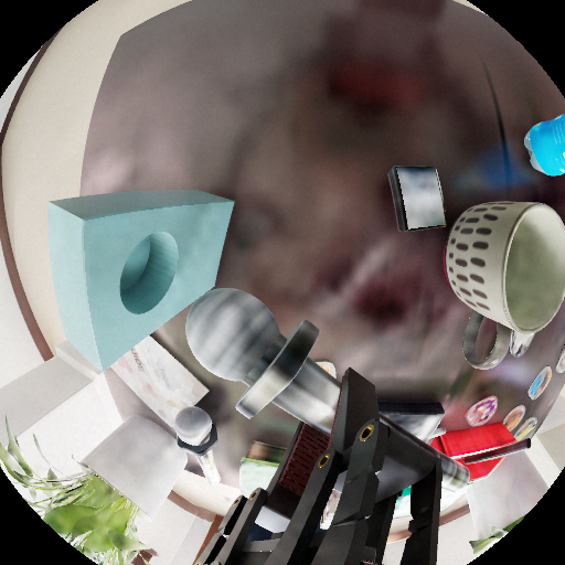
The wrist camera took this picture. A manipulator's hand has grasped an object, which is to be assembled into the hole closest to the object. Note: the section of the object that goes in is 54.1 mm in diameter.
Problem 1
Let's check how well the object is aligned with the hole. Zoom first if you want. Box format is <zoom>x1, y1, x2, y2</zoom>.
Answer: <zoom>30, 130, 370, 470</zoom>
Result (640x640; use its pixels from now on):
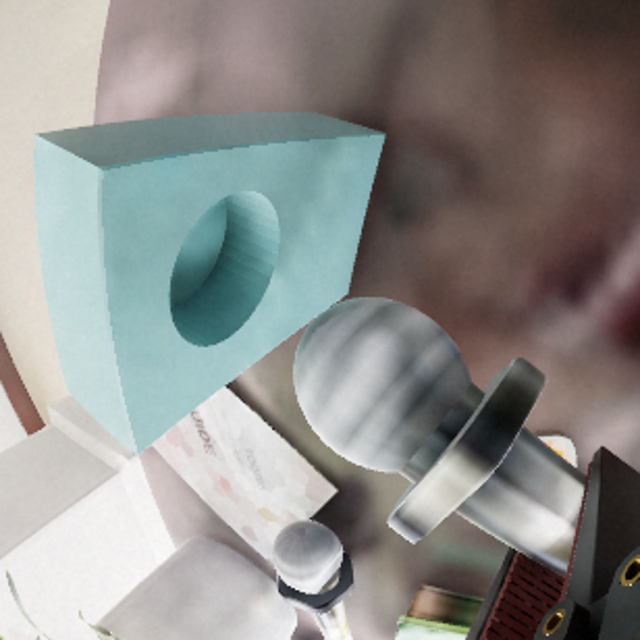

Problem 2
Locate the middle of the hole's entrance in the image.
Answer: (230, 271)

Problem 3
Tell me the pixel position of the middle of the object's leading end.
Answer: (315, 325)

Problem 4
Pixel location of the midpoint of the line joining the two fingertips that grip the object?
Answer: (582, 509)

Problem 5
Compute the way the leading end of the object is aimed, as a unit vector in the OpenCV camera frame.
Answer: [-0.79, -0.61, 0.11]

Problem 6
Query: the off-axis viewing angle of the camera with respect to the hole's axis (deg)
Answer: 54°

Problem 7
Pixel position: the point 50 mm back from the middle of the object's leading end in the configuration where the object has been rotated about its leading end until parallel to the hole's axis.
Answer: (448, 386)

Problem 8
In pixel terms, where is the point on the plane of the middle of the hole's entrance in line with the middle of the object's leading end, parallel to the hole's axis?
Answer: (249, 292)

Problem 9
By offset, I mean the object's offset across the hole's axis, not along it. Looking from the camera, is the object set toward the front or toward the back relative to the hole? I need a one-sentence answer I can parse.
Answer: It is set toward the back.

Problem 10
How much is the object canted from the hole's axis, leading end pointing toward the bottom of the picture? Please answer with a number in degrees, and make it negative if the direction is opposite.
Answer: -15

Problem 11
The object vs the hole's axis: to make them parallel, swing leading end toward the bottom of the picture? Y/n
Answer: yes

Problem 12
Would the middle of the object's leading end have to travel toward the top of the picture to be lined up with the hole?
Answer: yes

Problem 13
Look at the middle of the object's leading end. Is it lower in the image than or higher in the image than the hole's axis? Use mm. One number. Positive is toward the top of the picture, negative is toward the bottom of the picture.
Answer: -3
